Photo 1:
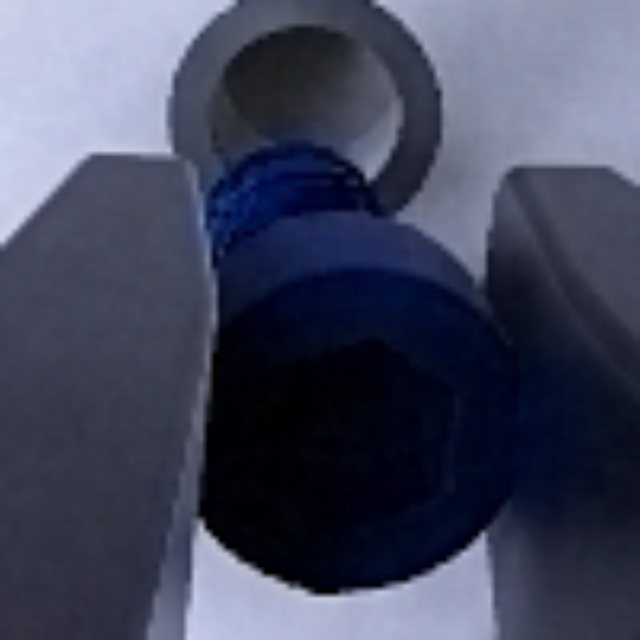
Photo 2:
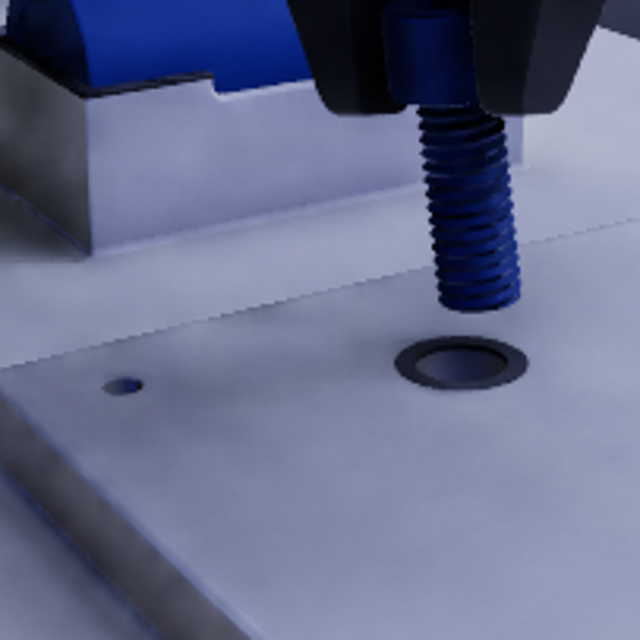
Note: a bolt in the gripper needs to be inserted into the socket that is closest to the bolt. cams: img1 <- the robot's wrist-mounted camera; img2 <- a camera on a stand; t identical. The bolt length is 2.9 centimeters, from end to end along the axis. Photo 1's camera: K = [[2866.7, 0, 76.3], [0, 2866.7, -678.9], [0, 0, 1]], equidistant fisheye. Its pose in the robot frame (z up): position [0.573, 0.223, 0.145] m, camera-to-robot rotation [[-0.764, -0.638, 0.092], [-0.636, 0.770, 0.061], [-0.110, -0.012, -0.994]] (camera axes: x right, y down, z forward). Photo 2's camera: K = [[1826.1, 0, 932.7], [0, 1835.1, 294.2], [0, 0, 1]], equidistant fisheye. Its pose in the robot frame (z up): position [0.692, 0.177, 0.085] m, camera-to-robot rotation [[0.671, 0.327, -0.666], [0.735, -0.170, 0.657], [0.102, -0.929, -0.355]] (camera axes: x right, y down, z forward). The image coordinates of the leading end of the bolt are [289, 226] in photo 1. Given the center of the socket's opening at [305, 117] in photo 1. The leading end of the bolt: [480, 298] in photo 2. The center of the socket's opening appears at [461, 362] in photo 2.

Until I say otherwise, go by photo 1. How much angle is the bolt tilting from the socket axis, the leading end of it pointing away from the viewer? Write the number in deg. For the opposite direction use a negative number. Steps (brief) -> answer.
Leading end at [289, 226]
20 mm back along its center line: [331, 362]
If it were straight, that would be at [269, 380]
The difference has a component of 22.9 px toward the viewer
At about 24.28 px/mm, that's 22.9 / 24.28 = 0.9 mm
Its back end leans asin(0.9 / 20) = 3° that way, so its leading end points away from the viewer
So: +3
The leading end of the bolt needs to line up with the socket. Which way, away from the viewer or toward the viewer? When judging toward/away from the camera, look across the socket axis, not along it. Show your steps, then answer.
Photo 1: leading end at [289, 226], socket at [305, 117]
Photo 2: leading end at [480, 298], socket at [461, 362]
Let g be the gap along the axis, d the offset away from photo 1's camera, and s the offset to the right in photo 1
s ≈ -0.1 mm
In photo 1 it looks 4.9 mm out along the axis: 0.26 g + 0.96 d = 4.9
In photo 2 it looks 6.0 mm out along the axis: 0.92 g + 0.36 d + 0.19 s = 6.0
Solving: g = 5.1 mm, d = 3.7 mm
So: toward
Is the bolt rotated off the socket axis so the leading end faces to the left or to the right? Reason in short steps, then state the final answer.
Leading end at [289, 226]
20 mm back along its center line: [331, 362]
If it were straight, that would be at [269, 380]
The difference has a component of 59.2 px to the right
At about 26.37 px/mm, that's 59.2 / 26.37 = 2.2 mm
Its back end leans asin(2.2 / 20) = 6° that way, so its leading end points to the left
So: left
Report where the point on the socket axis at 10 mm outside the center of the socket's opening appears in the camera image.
[297, 178]
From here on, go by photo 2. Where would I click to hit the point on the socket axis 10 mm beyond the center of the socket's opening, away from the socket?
[462, 261]
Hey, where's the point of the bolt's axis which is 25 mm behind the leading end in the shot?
[453, 39]
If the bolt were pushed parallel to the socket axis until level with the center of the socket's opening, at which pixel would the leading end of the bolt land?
[480, 348]
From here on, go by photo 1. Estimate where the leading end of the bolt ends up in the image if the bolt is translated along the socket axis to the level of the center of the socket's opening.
[294, 193]
